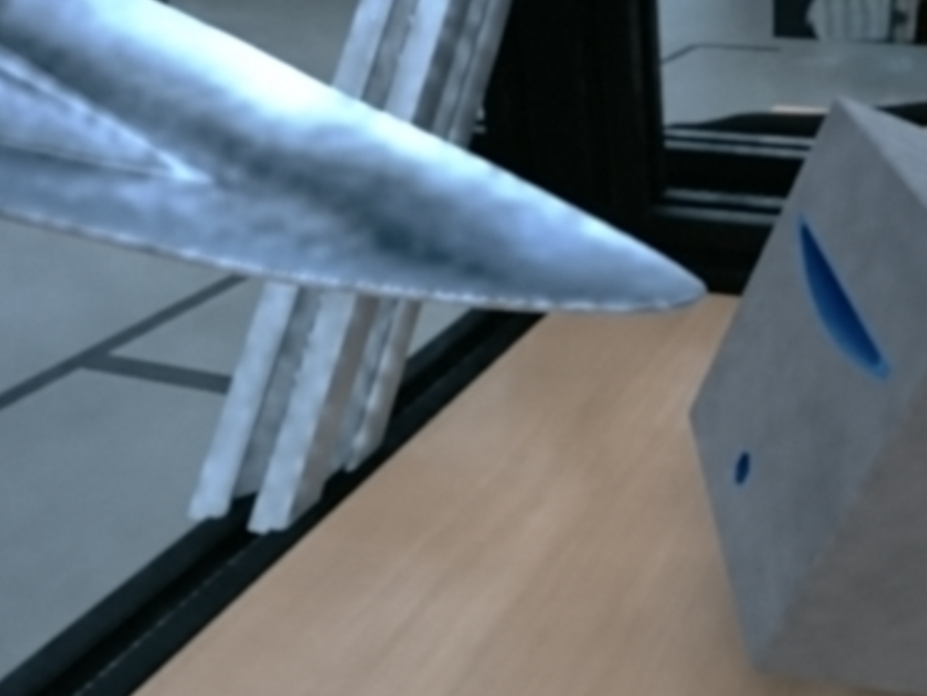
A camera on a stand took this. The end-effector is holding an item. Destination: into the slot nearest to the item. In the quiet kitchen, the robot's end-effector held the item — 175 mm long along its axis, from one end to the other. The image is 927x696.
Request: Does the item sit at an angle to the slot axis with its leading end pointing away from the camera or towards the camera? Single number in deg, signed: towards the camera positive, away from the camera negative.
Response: -5
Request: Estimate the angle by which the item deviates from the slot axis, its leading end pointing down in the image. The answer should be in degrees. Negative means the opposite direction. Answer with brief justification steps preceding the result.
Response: Leading end at [704, 290]
50 mm back along its center line: [172, 155]
If it were straight, that would be at [184, 135]
The difference has a component of 21.2 px down in the image
At about 11.68 px/mm, that's 21.2 / 11.68 = 1.8 mm
Its rear end leans asin(1.8 / 50) = 2° that way, so its leading end points up in the image
Answer: -2
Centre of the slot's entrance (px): [829, 299]
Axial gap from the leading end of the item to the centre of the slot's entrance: 14.3 mm
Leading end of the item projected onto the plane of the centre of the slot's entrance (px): [820, 325]
